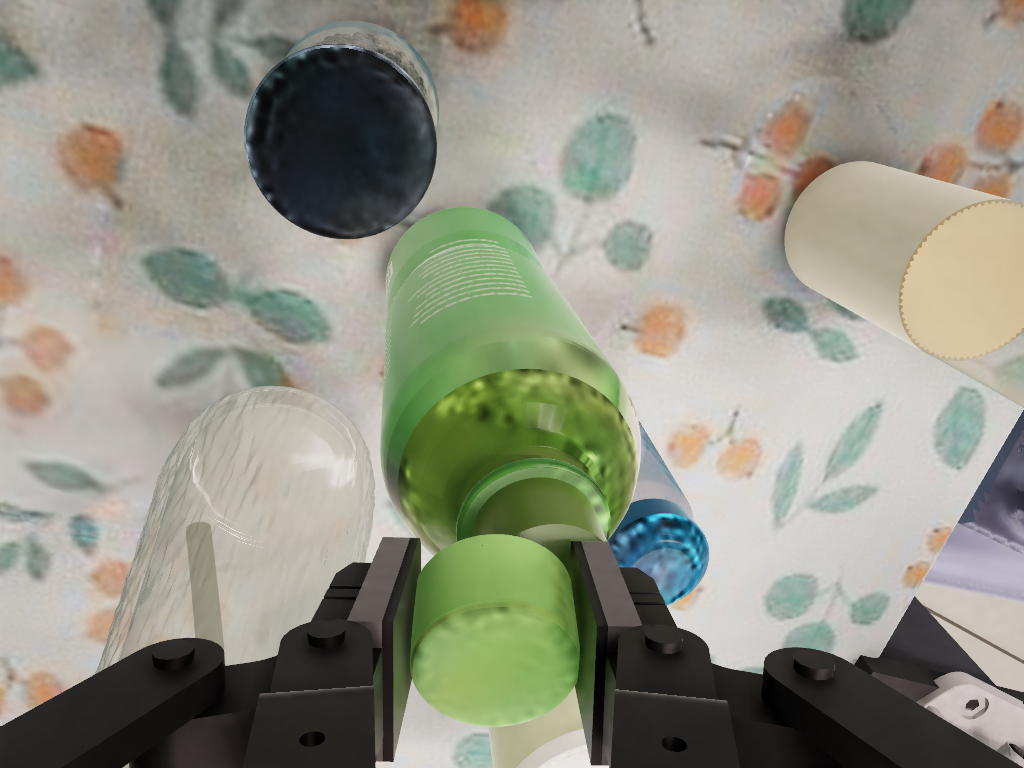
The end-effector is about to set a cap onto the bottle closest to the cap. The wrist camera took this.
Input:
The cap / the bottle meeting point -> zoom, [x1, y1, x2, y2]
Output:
[230, 270, 710, 750]
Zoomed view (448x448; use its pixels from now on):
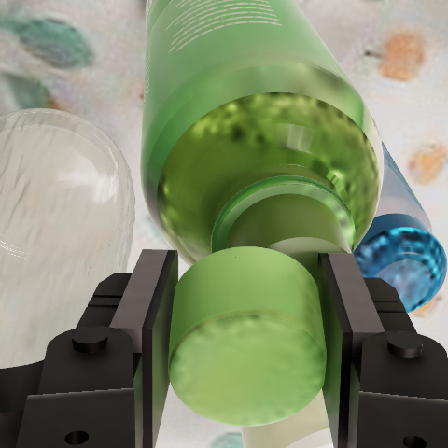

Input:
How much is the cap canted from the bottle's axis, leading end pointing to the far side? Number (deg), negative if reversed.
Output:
-4

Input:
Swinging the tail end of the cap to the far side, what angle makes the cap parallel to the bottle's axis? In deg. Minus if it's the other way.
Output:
-4

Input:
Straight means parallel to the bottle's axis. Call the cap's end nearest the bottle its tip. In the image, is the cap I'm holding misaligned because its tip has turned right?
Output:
Yes

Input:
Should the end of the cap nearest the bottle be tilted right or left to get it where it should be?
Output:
left

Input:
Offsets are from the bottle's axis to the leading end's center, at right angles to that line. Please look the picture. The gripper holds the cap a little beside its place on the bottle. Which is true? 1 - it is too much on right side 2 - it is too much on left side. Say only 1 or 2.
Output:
2

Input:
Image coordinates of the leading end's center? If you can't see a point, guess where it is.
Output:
[246, 304]

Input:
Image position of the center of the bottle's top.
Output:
[297, 292]

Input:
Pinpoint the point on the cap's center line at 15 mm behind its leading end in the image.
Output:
[248, 362]

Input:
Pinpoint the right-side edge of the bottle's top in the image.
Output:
[361, 277]

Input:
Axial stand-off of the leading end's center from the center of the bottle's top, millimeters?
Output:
1.8 mm

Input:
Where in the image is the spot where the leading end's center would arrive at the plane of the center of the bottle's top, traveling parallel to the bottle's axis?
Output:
[245, 298]
